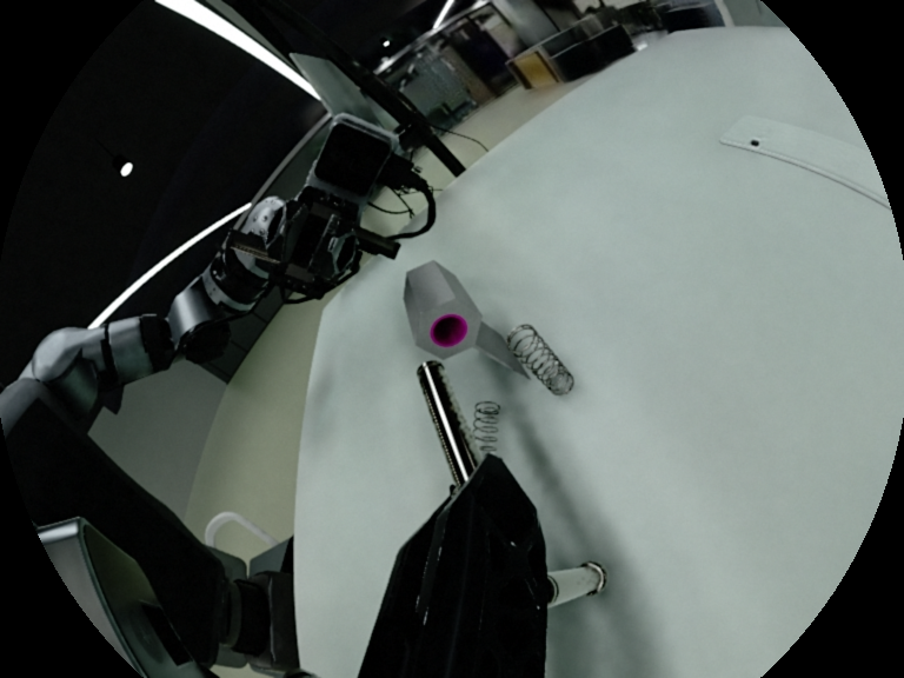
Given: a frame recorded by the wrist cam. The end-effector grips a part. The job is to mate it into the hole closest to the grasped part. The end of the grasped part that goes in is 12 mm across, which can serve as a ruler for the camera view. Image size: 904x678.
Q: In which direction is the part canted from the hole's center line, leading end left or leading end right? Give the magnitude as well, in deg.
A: 2° left
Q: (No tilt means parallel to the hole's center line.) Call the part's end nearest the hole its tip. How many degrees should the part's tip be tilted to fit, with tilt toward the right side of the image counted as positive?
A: 2°
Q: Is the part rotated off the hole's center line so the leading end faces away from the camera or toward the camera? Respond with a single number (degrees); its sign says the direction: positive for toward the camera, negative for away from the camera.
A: 8
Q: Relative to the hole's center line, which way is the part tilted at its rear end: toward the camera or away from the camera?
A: away
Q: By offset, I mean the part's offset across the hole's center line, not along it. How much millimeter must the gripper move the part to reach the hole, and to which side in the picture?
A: 14.3 mm to the right
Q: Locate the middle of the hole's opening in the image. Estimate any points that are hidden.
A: (449, 331)
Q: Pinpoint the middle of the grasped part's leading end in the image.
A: (429, 369)
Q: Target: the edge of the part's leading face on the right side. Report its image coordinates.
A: (443, 364)
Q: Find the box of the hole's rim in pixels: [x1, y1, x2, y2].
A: [433, 316, 464, 344]
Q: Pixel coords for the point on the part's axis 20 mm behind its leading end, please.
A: (443, 406)
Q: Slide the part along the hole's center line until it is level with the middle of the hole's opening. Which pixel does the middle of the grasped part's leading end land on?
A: (420, 338)
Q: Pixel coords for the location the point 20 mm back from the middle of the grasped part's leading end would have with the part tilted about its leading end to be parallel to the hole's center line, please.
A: (440, 402)
